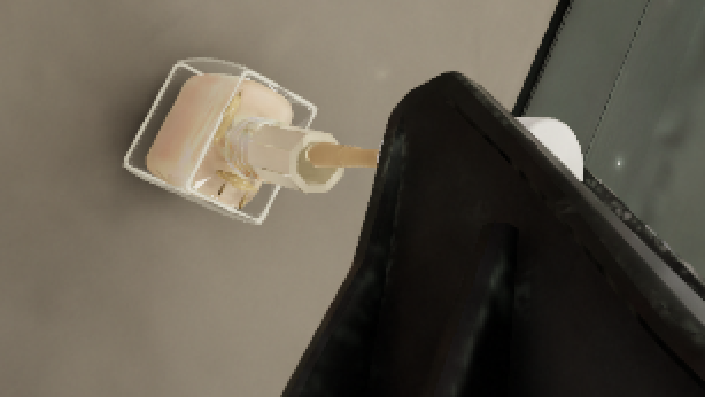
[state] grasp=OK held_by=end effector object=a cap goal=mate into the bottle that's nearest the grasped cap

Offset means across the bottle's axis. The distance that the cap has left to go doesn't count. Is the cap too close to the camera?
Yes.

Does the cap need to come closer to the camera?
No.

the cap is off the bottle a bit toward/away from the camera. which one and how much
toward, 3 mm

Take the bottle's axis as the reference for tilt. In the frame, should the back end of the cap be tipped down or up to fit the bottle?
down

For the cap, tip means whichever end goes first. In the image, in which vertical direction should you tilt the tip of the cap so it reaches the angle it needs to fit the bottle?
Up

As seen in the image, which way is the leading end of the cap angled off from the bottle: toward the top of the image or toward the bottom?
bottom

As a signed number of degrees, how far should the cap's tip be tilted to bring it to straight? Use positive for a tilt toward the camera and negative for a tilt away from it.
-8°

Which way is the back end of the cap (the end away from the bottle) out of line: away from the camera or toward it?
Away from the camera

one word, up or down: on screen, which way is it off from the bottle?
up

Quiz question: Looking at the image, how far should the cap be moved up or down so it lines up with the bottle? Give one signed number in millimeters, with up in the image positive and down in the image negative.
-1 mm

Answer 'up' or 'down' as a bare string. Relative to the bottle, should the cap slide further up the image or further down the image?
down
